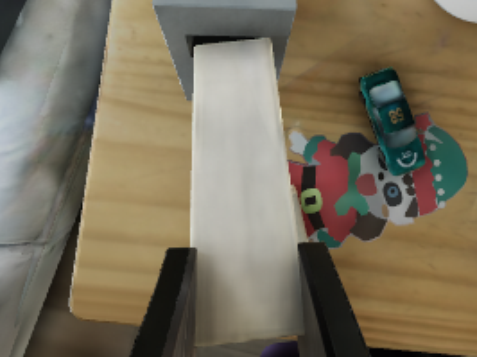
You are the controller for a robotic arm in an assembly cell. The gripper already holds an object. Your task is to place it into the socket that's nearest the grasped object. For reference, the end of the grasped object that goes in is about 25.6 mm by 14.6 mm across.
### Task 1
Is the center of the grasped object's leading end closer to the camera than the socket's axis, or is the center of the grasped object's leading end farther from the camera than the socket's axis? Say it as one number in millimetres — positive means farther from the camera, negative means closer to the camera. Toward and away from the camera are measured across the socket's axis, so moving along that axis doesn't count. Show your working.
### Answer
Leading end at [234, 52], socket at [224, 47]
Gap along the axis ≈ 3.6 mm
Pushed straight in, it lands at [235, 43]
Its miss has a component of 4.4 px closer to the camera
Scale that way ≈ 1.44 px/mm
Offset = 4.4 / 1.44 = 3.1 mm
Answer: -3.1
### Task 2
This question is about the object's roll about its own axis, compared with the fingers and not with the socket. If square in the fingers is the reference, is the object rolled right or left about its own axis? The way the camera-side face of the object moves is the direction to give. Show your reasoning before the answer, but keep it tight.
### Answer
Across its leading end, its midline runs from [198, 56] to [271, 48]
Square in the fingers, that would run from [198, 54] to [271, 50]
So it's rolled about 5° left
Answer: left
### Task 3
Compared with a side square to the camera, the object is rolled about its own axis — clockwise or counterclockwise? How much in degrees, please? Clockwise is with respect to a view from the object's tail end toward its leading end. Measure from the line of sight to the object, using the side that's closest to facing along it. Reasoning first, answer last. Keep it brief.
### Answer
Across its leading end, its midline runs from [198, 56] to [271, 48]
Square to the camera, that would run from [198, 54] to [271, 50]
So it's rolled about 5° counterclockwise
Answer: counterclockwise, 5 deg
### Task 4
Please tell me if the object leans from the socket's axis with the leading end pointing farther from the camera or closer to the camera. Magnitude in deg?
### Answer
farther, 4 deg
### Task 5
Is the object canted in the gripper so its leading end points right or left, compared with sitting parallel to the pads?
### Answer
left
